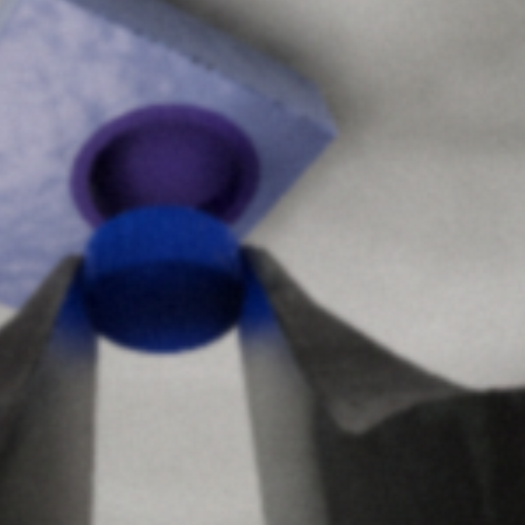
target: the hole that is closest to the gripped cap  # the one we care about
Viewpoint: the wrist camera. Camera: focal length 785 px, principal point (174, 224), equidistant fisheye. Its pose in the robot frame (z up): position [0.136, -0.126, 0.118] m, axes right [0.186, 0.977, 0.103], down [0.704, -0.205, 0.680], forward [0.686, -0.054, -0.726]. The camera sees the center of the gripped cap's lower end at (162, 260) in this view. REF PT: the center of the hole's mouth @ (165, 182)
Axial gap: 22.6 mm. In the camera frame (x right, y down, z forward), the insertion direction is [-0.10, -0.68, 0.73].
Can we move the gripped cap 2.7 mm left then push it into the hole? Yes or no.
No. That move goes the wrong way. Tilt the gripped cap's rear end 4 degrees right and 4 degrees closer to the camera, pivoting on its leading end. Shift the gripped cap 2.7 mm right. Then push it straight in.

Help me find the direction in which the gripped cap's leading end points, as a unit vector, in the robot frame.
[-0.06, 0.08, -1.00]

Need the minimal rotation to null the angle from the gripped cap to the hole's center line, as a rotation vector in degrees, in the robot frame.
[-4, -3, 0]

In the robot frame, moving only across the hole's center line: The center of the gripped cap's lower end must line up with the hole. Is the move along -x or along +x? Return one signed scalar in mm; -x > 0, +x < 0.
-0.2

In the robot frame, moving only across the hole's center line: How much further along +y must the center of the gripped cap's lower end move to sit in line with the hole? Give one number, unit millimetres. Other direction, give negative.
2.7
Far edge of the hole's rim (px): (173, 237)
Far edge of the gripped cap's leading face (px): (170, 307)
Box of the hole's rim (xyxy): [87, 118, 242, 238]
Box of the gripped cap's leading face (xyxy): [83, 204, 242, 308]
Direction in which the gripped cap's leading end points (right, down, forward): [-0.04, -0.73, 0.68]
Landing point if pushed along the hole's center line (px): (153, 184)
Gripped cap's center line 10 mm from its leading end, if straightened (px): (167, 299)
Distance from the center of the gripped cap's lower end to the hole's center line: 2.7 mm
